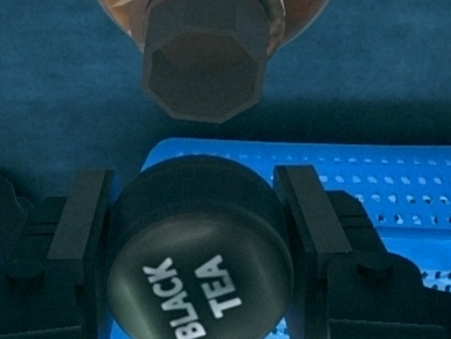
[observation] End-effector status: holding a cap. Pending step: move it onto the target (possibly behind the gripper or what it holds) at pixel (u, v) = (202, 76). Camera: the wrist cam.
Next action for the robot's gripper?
Swing the cap's back end 3° left and 16° to the far side, pivoting on its leading end. Move the cap 9.4 mm to the near side. Then slide it straight on.

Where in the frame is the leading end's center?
[197, 230]

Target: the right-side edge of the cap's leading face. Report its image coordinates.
[285, 234]

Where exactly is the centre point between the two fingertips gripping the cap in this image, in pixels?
[196, 232]

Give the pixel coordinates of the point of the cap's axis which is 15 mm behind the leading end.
[199, 287]

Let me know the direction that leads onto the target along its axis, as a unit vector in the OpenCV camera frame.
[0.04, -0.63, 0.78]

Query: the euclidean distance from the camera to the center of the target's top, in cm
16.4 cm

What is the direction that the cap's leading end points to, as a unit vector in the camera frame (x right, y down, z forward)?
[-0.04, -0.40, 0.91]

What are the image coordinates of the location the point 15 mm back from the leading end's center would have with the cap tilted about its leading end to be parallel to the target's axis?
[192, 305]

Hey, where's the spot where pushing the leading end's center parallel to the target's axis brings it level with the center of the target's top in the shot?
[205, 113]
